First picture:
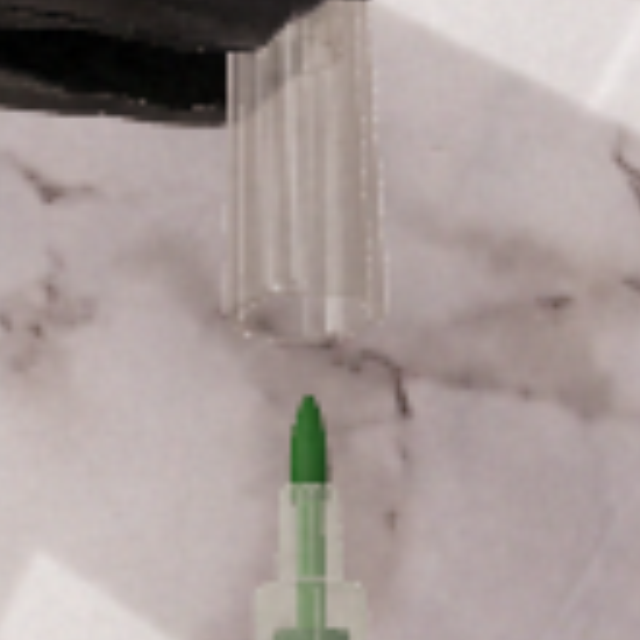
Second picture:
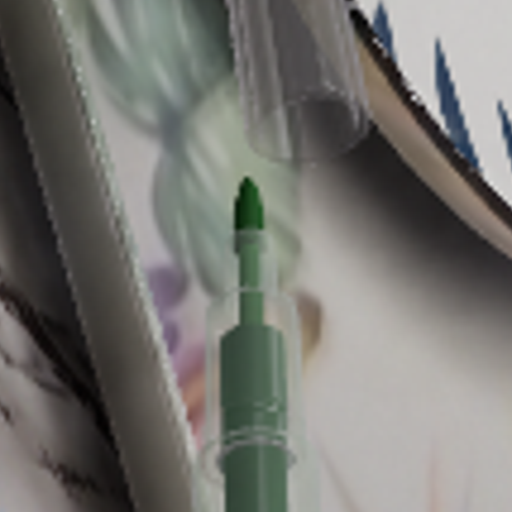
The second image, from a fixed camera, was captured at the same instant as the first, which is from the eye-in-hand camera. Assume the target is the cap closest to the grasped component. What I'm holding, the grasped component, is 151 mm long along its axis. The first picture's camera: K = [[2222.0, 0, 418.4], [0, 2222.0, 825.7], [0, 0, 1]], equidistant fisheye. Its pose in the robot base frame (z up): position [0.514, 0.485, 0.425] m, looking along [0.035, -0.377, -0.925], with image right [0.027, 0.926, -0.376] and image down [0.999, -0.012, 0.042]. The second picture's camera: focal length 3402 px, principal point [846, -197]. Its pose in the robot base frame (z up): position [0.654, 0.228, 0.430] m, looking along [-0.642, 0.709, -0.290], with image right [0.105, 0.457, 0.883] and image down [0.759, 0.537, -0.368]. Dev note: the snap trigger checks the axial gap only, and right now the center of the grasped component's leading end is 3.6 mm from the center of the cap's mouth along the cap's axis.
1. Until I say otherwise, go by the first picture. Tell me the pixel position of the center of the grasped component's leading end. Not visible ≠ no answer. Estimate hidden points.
[308, 394]
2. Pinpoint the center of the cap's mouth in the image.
[307, 316]
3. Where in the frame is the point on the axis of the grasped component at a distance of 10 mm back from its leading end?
[310, 542]
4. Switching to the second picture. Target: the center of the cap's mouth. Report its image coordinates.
[308, 128]
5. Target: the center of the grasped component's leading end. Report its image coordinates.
[247, 177]
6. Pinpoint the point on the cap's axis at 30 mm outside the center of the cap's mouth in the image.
[361, 435]
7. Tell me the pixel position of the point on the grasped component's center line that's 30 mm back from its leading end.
[256, 493]
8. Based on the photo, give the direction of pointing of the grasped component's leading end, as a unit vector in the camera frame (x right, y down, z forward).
[-0.14, -0.75, 0.65]
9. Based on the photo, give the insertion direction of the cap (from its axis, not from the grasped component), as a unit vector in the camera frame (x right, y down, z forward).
[-0.24, -0.75, 0.62]
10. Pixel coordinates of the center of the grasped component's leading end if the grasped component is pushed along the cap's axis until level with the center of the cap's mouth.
[242, 142]
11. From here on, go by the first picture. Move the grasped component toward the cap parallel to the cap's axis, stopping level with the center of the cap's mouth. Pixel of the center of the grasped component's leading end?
[306, 343]
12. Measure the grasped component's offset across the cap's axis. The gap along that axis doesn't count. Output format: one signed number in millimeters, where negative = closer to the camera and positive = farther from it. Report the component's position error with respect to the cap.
5.6
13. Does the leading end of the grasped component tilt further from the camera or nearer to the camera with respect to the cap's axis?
nearer
